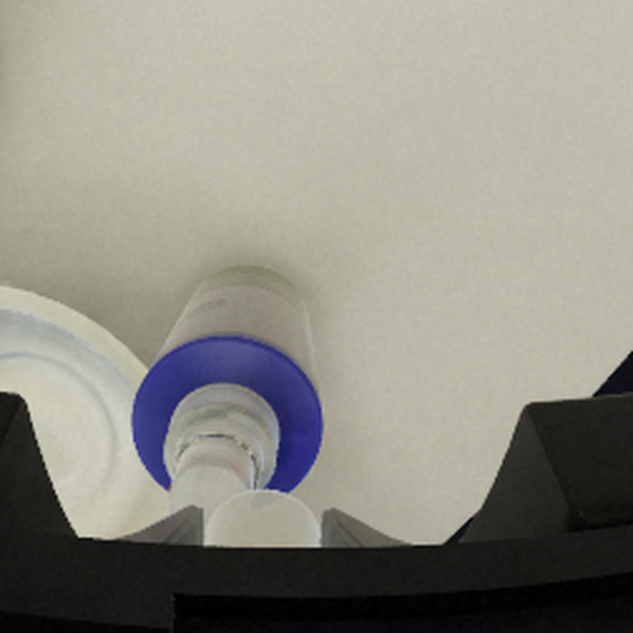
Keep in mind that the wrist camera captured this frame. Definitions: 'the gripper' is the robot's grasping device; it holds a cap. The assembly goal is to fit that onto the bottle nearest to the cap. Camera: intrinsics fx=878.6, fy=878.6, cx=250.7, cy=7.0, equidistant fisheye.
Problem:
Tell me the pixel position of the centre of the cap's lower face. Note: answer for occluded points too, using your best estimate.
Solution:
(262, 539)
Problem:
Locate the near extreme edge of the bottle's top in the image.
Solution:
(214, 465)
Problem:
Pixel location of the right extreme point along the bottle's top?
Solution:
(251, 507)
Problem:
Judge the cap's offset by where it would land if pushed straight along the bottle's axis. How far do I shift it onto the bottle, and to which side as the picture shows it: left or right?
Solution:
11.4 mm to the left
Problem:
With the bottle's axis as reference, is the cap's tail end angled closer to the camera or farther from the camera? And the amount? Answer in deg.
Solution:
0°
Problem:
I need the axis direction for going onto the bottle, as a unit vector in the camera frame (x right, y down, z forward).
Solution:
[0.03, 0.15, 0.99]
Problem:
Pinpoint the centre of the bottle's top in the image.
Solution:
(209, 502)
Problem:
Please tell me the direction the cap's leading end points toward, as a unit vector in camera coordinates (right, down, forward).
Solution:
[0.02, 0.16, 0.99]
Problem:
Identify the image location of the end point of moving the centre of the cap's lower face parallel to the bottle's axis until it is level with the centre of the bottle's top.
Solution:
(264, 512)
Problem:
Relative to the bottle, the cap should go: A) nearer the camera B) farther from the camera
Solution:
A
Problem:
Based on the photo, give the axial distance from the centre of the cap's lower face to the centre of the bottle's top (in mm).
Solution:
13.6
